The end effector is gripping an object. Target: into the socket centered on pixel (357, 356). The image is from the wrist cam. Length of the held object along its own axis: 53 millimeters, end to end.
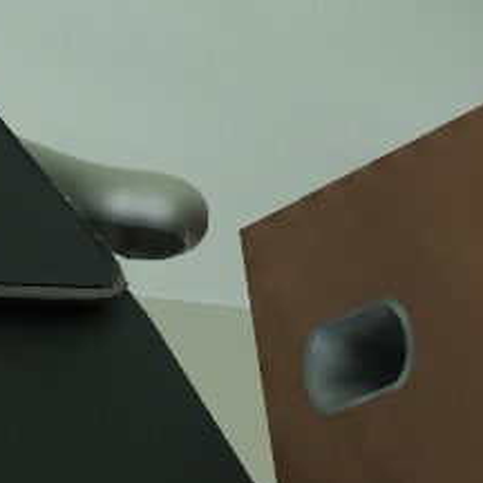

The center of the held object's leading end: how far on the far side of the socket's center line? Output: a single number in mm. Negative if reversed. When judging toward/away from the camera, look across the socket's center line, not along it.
7
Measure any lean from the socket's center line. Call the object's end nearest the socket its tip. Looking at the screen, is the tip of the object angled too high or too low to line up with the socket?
Too low
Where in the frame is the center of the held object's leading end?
(195, 233)
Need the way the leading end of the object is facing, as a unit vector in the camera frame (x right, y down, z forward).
[0.85, 0.35, 0.40]
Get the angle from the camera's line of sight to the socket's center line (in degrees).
49 degrees
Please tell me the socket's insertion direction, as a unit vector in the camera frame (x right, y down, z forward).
[0.87, 0.20, 0.45]
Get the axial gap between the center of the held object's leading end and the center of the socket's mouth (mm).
9 mm
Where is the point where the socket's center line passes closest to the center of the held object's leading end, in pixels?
(249, 342)
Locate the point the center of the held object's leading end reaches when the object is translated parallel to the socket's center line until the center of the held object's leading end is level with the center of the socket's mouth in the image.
(298, 248)
